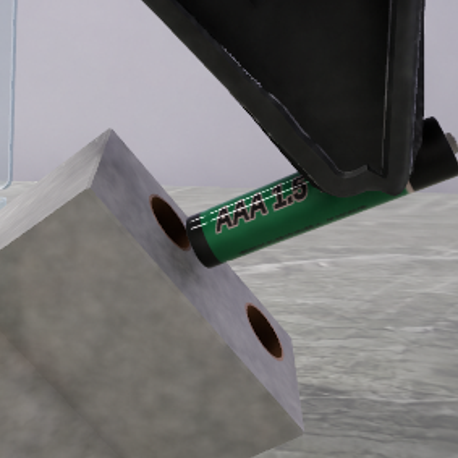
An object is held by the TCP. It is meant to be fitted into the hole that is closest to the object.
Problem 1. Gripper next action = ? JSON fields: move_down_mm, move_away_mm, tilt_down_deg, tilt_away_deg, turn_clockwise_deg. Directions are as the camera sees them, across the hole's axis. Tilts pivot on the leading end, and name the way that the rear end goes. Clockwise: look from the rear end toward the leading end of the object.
{"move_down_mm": -5.9, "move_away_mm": 4.2, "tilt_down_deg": -10, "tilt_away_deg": -2, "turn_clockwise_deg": 0}
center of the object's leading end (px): [195, 243]
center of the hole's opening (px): [170, 222]
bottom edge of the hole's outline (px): [187, 247]
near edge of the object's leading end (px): [189, 248]
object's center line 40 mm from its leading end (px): [426, 153]
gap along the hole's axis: 3.2 mm
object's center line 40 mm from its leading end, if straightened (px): [404, 116]
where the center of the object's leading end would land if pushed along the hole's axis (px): [181, 252]
